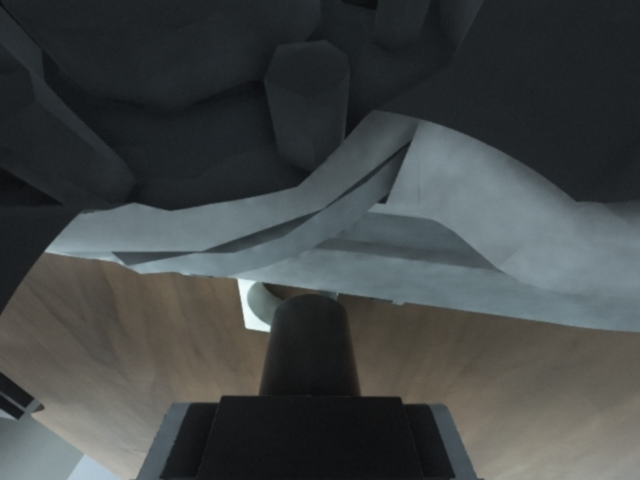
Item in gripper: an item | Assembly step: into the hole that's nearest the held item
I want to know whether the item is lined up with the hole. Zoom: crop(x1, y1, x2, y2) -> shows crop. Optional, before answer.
crop(140, 130, 490, 480)
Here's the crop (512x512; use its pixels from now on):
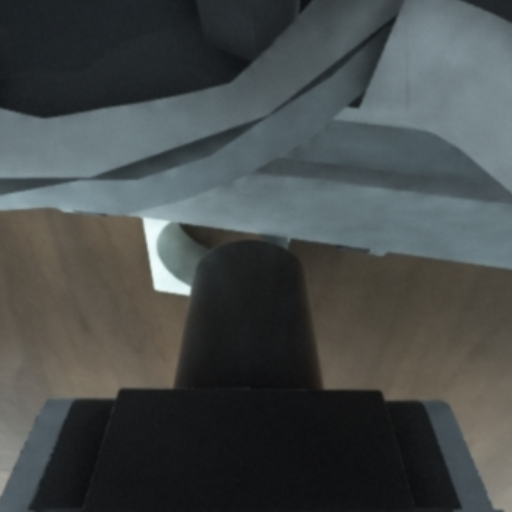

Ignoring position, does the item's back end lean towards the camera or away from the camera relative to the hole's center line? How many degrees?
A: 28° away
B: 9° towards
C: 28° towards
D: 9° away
B

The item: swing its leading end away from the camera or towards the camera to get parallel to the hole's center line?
towards

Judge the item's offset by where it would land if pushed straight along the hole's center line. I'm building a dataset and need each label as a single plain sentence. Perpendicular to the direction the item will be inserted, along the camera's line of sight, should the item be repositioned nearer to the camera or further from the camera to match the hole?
It should be repositioned further from the camera.

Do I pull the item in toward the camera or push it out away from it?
Push it out away from the camera, 4.0 mm.

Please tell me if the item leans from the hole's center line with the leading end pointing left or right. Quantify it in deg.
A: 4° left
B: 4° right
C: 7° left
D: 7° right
C

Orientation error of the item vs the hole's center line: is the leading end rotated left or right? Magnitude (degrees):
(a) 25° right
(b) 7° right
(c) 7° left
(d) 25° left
c

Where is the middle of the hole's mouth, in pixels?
(215, 258)

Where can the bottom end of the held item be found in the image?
(250, 282)

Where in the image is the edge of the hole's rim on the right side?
(274, 272)

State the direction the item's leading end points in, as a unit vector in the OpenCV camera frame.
[-0.02, -0.49, 0.87]

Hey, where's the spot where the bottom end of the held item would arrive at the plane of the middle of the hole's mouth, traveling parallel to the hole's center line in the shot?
(254, 260)

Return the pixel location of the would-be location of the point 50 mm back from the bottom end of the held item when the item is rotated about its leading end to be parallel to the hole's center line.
(212, 475)

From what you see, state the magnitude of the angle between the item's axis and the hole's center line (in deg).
11°

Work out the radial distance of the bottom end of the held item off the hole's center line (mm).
13.4 mm
